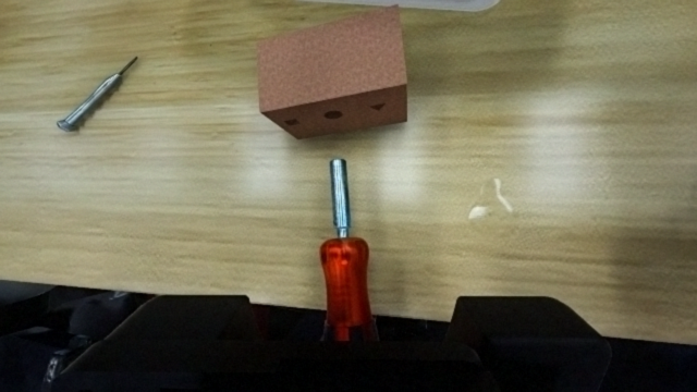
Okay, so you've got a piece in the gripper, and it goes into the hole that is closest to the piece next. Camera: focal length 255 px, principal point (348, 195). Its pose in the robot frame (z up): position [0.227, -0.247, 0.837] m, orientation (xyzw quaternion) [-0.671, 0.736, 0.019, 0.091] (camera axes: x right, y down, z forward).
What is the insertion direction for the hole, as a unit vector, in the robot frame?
[1.00, 0.00, 0.00]

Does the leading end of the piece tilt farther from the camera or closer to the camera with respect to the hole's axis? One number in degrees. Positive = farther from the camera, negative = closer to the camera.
5

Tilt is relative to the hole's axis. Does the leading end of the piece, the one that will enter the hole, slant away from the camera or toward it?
away

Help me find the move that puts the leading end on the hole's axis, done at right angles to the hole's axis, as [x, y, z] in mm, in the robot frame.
[0.0, -0.2, 3.1]

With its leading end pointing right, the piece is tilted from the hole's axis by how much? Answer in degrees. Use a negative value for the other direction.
0

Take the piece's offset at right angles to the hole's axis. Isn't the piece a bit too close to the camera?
No
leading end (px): (337, 161)
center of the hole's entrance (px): (333, 115)
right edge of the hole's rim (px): (342, 114)
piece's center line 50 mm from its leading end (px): (343, 244)
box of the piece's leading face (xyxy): [329, 158, 346, 164]
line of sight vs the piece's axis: 71 degrees
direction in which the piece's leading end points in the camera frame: [-0.08, -0.98, 0.19]
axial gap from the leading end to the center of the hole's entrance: 28 mm
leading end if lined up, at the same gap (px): (337, 160)
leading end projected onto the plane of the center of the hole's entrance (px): (334, 117)
